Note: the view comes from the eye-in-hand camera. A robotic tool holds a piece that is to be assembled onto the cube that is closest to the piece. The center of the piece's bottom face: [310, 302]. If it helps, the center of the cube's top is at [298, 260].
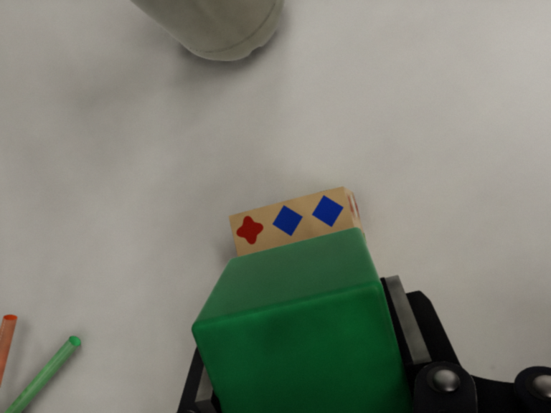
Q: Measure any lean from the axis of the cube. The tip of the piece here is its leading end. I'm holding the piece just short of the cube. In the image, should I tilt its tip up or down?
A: Down
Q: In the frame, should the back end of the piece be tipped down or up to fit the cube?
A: up
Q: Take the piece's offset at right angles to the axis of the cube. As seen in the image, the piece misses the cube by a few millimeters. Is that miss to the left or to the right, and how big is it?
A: To the right, 8.8 mm
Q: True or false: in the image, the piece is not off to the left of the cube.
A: True
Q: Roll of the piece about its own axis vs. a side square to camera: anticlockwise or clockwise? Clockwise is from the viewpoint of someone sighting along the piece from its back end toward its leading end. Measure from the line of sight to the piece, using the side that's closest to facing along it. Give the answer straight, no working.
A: anticlockwise
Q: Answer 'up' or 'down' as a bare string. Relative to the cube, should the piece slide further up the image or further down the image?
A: up
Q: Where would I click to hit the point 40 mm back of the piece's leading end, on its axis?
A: [308, 368]
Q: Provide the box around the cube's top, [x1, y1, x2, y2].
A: [227, 184, 376, 333]
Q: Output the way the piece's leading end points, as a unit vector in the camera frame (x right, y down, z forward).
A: [0.09, -0.23, 0.97]
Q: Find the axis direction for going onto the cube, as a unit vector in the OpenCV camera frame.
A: [0.26, 0.03, 0.97]
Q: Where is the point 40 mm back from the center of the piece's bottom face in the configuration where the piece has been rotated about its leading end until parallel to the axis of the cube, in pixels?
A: [285, 331]
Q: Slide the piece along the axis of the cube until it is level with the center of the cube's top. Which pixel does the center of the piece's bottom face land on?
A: [318, 293]
